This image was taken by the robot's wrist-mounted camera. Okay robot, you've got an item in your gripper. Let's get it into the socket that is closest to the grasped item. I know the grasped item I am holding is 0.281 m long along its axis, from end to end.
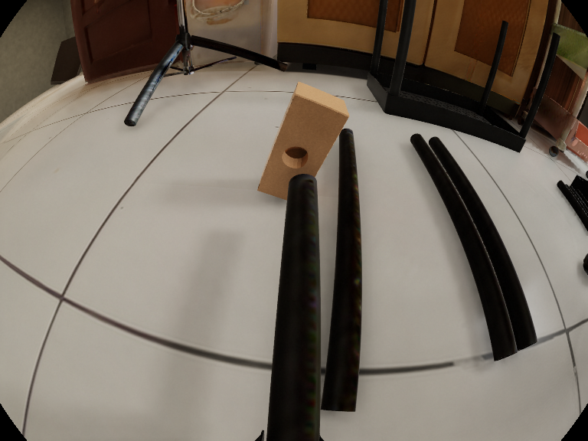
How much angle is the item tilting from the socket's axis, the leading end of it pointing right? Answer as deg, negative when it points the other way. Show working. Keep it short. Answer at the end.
Leading end at (303, 184)
50 mm back along its center line: (301, 247)
If it were straight, that would be at (298, 248)
The difference has a component of 2.8 px right
At about 2.05 px/mm, that's 2.8 / 2.05 = 1.4 mm
Its back end leans asin(1.4 / 50) = 2° that way, so its leading end points left
Answer: -2
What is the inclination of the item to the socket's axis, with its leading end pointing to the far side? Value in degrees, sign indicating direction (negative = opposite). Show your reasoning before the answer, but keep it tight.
If it were straight, the item would be seen about 38° from end-on
It's seen about 37° from end-on
Its back end leans 38 - 37 = 1° to the near side, so its leading end points to the far side
Answer: 1
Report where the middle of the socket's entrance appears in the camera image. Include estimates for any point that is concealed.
(295, 157)
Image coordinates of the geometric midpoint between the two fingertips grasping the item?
(290, 435)
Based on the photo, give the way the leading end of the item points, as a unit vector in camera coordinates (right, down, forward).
[0.05, -0.71, 0.70]
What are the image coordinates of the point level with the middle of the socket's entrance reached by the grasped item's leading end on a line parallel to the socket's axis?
(304, 161)
